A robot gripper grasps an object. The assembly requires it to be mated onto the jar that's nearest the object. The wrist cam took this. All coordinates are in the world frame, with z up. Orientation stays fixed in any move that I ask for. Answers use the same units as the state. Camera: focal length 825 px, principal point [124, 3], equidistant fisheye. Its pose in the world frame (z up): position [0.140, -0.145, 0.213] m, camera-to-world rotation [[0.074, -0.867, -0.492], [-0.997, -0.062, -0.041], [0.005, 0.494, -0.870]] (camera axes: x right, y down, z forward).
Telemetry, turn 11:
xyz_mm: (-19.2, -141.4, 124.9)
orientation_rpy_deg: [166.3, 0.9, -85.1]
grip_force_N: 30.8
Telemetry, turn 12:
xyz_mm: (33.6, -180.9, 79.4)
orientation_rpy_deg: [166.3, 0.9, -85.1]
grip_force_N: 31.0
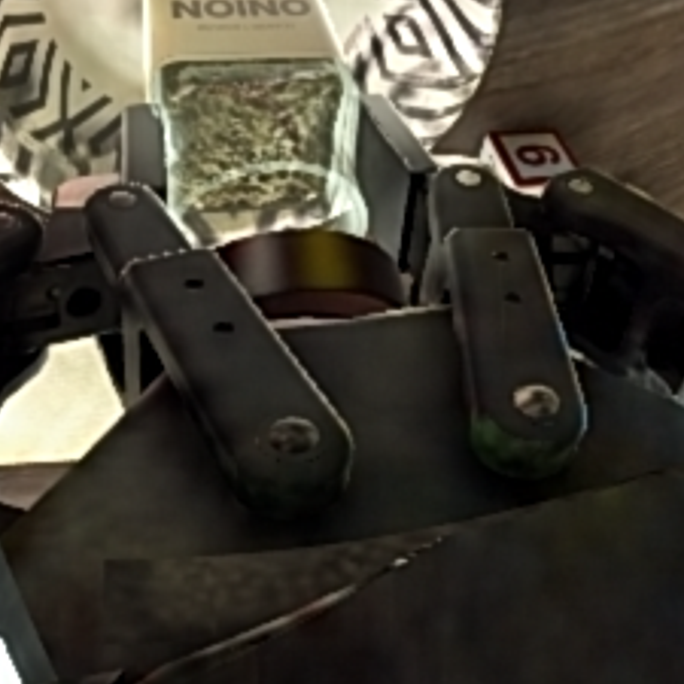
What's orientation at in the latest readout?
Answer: [166.3, 0.9, -85.1]

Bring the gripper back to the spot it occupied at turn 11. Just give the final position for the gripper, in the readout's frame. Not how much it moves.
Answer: (-19.2, -141.4, 124.9)

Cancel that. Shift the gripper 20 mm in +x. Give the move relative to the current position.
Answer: (20.0, 0.0, 0.0)
